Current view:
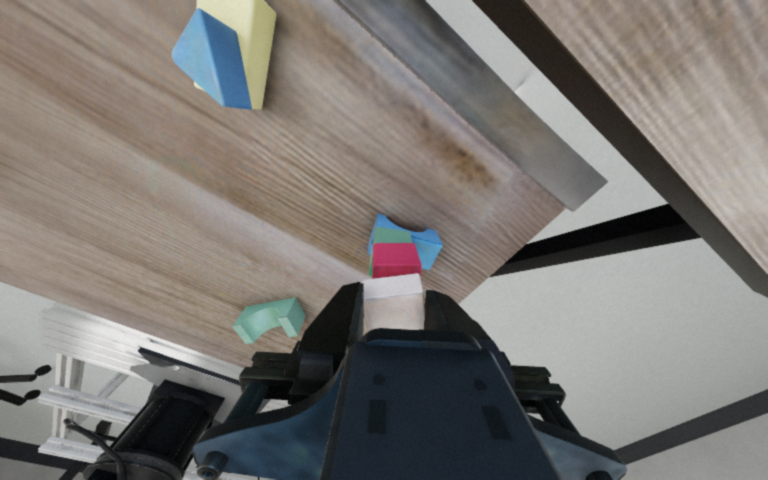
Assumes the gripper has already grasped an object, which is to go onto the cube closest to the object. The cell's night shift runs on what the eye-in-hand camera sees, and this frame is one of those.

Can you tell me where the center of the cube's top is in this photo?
(395, 285)

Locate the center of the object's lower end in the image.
(393, 296)

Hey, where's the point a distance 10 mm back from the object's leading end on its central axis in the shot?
(394, 310)

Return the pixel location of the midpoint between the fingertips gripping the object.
(393, 307)

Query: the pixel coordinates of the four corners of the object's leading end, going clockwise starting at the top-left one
(361, 279), (419, 272), (423, 312), (371, 317)

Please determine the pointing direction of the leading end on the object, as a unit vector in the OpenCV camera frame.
[0.00, -0.49, 0.87]

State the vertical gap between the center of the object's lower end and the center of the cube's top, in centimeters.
1.49 cm

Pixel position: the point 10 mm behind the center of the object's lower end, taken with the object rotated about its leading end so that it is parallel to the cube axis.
(394, 309)

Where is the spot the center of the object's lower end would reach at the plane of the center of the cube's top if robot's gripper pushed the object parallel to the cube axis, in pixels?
(392, 279)

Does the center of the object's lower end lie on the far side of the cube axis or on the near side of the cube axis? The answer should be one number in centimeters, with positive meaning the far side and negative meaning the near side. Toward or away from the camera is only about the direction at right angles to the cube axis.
-0.46

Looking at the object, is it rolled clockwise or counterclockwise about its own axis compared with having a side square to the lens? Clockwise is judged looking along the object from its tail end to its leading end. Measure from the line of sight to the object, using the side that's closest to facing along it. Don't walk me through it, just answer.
counterclockwise

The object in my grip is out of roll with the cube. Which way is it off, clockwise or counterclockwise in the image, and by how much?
Counterclockwise, by 10°.

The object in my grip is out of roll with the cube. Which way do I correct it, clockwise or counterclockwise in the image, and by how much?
Clockwise, by 10°.

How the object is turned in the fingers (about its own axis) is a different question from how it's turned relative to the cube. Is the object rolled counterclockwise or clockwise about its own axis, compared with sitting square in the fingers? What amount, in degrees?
counterclockwise, 12 degrees
